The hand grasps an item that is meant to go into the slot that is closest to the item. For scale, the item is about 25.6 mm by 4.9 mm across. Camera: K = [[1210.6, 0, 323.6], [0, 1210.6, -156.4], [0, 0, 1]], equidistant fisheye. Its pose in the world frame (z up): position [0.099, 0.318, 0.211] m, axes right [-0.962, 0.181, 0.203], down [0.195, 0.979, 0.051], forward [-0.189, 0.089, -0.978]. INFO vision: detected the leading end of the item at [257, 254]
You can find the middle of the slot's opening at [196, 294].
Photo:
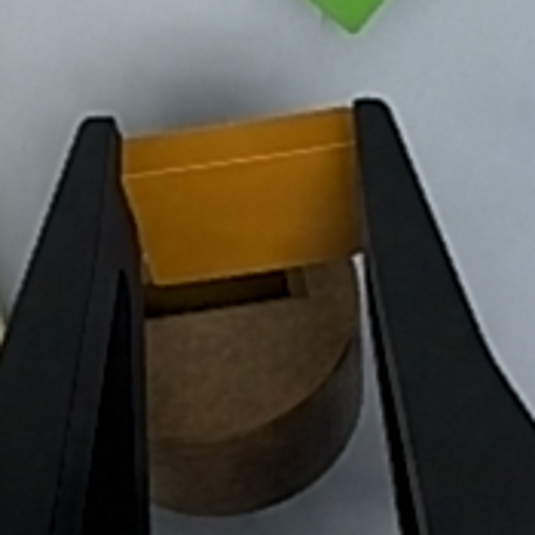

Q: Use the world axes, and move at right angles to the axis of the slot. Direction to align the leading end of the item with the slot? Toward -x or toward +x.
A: +x

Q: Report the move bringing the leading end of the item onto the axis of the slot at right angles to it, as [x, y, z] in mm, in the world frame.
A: [8.2, -7.2, -10.9]

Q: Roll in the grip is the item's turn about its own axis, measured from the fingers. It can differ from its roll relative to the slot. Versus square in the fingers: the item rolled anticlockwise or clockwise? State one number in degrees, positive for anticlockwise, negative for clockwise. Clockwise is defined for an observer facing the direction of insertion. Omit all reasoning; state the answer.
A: +5.4

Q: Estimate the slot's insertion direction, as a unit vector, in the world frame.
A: [0.00, 0.84, -0.55]

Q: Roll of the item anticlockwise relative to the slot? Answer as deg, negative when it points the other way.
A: -1.2

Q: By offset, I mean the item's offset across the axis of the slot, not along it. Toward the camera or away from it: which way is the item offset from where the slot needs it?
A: Toward

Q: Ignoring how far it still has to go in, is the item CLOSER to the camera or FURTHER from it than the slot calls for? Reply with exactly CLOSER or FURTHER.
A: CLOSER

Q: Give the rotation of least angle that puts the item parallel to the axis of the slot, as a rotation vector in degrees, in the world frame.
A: [6, -1, -1]

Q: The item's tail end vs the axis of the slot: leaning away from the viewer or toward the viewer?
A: toward
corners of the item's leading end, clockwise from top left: [151, 251], [358, 220], [366, 254], [154, 286]
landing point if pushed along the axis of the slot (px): [274, 357]
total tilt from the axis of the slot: 5.7°
